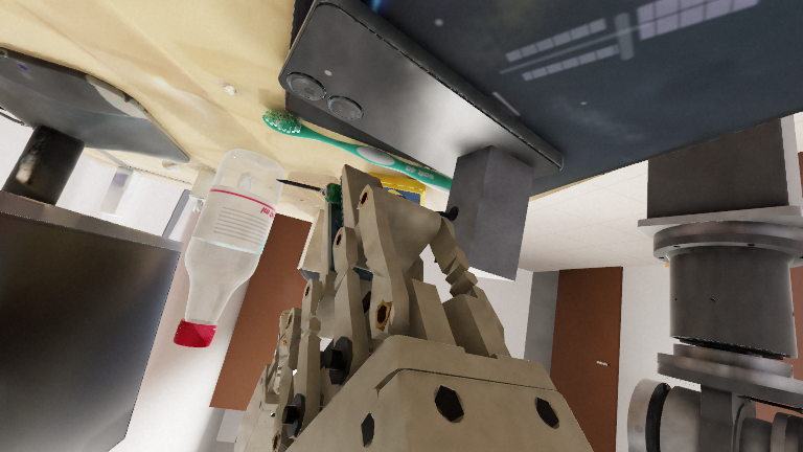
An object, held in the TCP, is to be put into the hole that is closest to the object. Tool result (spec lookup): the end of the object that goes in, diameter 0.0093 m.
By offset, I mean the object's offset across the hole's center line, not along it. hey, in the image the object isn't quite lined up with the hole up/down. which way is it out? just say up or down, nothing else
down

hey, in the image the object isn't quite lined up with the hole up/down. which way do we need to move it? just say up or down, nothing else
up

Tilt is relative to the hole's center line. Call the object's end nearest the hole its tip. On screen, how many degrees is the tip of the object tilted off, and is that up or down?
5.6°, up

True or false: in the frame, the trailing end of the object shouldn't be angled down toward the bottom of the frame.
True

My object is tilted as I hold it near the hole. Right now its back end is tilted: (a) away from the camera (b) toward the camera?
b

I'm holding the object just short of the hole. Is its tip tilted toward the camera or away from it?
Away from the camera.

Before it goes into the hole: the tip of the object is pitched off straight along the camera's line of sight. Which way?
Away from the lens

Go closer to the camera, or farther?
Closer.
